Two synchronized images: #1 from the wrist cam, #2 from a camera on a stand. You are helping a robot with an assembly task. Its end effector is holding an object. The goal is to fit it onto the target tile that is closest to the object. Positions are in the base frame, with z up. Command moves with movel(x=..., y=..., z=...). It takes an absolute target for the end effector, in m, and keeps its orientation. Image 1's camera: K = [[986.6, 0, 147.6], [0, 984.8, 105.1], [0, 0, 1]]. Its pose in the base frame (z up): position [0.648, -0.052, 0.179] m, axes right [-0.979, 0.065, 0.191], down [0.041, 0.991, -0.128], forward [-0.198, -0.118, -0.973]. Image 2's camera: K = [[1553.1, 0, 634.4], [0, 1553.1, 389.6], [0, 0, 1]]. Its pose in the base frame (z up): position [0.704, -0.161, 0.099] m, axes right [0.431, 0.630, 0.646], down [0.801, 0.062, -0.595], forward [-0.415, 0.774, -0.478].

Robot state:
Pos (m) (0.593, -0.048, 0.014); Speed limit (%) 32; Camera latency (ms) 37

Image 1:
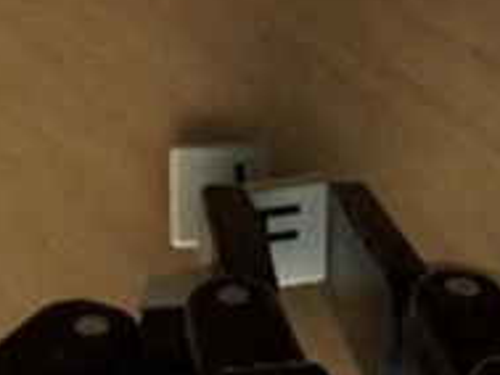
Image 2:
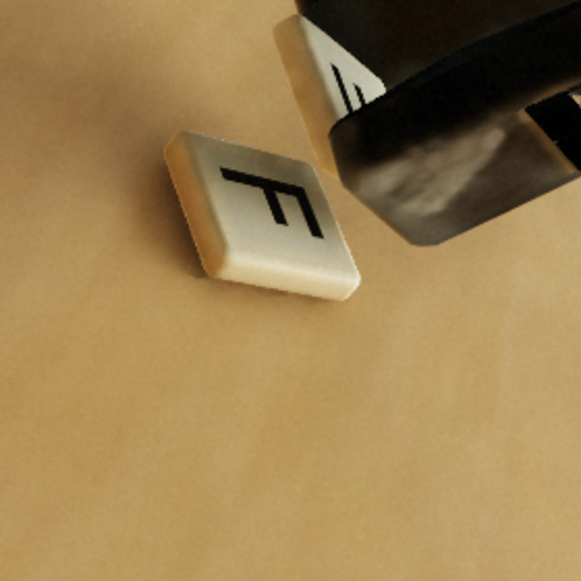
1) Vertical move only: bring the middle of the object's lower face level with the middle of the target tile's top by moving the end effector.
movel(x=0.593, y=-0.048, z=0.007)
